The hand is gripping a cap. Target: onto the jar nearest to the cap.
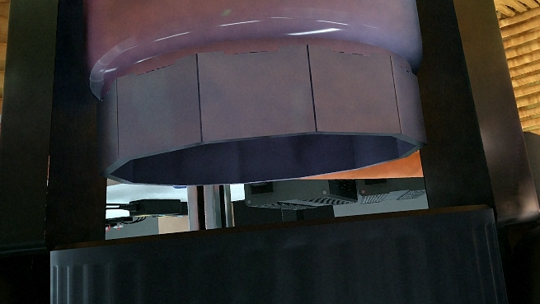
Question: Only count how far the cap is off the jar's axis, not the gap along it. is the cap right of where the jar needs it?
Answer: yes
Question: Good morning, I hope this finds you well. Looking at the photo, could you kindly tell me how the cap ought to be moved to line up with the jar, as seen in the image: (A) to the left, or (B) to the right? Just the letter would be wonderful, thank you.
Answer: A
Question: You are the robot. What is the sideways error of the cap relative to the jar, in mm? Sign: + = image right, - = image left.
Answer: +0.7 mm
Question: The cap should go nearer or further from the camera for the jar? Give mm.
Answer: Further, 7.9 mm.
